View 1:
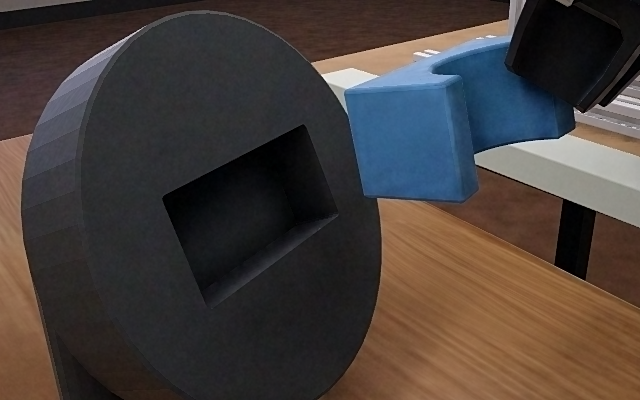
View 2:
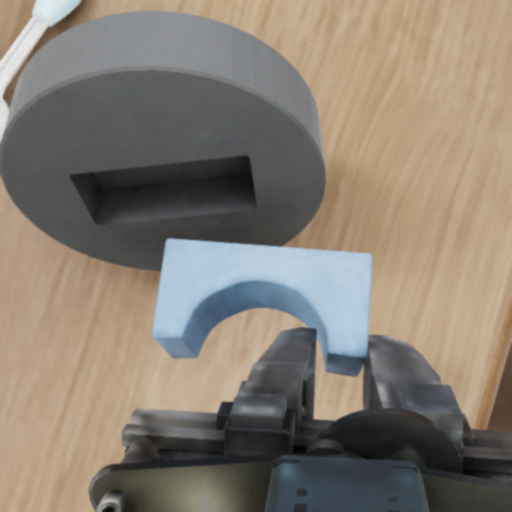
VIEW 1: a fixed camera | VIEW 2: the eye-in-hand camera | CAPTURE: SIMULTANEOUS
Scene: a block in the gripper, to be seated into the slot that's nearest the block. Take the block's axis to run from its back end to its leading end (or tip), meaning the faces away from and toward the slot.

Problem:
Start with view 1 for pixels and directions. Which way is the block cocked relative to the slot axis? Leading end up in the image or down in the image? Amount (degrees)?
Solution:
Up, 11 degrees
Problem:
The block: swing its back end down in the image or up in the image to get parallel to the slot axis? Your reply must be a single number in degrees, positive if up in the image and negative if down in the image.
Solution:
11
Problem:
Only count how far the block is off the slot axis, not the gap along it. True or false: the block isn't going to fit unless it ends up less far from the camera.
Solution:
True
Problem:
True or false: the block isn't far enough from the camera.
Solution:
False
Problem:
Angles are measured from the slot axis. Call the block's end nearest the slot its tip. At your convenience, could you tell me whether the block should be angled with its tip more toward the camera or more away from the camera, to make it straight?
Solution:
Toward
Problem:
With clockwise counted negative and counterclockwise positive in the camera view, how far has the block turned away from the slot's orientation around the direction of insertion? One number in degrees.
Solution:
-2°
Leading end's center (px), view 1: (421, 112)
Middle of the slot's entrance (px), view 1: (261, 207)
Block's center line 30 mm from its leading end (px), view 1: (514, 105)
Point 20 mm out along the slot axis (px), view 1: (314, 193)
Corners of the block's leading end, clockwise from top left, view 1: (337, 91), (471, 39), (487, 128), (362, 198)
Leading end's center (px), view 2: (269, 262)
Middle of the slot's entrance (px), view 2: (167, 193)
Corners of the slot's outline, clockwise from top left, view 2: (65, 175), (248, 155), (260, 209), (97, 225)
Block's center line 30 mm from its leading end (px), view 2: (257, 355)
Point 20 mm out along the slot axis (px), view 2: (164, 238)
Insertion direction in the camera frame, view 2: [-0.02, -0.85, 0.53]
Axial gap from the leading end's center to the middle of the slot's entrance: 38 mm
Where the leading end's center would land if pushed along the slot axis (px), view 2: (265, 170)
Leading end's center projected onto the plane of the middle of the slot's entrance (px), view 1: (322, 144)
